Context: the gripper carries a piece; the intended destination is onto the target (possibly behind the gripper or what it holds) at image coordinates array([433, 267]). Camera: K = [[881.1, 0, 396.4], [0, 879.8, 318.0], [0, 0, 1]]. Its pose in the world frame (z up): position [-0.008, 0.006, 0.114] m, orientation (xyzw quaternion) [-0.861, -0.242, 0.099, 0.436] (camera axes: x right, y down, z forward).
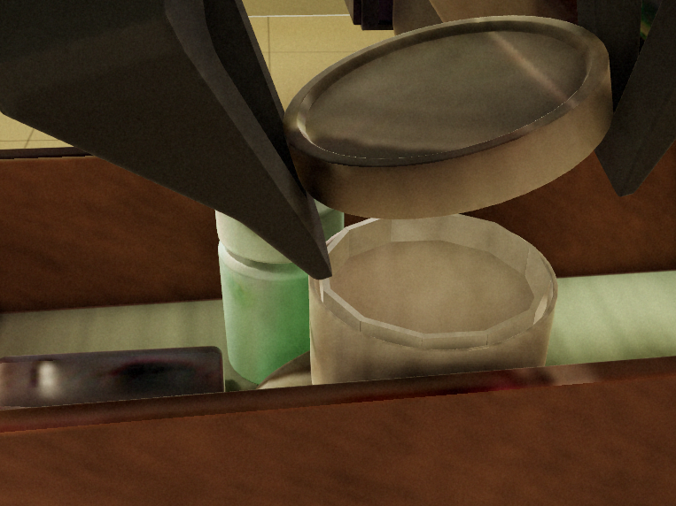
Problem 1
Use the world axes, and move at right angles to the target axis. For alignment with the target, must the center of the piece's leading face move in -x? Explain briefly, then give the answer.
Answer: Move right ≈ -1.0 mm, along [0.90, 0.43, 0.00]
Move away from the camera ≈ 11.7 mm, along [-0.43, 0.90, 0.00]
x: -1.0 × 0.9 + 11.7 × -0.43 = -5.9 mm
Answer: Yes

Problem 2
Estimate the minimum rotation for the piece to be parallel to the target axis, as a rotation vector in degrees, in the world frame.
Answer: [-8, 13, 0]

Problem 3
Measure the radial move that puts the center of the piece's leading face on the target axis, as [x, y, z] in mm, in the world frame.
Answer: [-6.0, 10.1, 0.0]

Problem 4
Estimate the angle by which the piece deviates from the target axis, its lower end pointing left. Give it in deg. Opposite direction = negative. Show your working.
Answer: Lower end at x=450, y=131
10 mm back along its center line: x=439, y=75
If it were straight, that would be at x=455, y=74
The difference has a component of 16.3 px left
At about 6.26 px/mm, that's 16.3 / 6.26 = 2.6 mm
Its tail end leans asin(2.6 / 10) = 15° that way, so its lower end points right
Answer: -15

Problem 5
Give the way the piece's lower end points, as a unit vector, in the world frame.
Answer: [0.22, 0.15, -0.96]

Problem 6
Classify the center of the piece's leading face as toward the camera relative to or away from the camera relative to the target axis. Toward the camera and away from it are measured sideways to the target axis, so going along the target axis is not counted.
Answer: Toward

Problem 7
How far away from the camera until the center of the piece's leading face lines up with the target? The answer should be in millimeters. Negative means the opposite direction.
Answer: 11.7

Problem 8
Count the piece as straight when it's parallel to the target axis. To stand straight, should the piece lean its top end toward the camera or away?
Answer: away

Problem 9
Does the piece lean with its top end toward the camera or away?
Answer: toward

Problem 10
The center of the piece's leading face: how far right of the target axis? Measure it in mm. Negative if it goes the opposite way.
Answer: 1.0

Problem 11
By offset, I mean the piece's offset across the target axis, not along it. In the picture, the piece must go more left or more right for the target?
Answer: More left
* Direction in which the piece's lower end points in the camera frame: [0.22, 0.77, 0.60]
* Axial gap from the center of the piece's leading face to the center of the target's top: 34.9 mm
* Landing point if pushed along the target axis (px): x=436, y=301
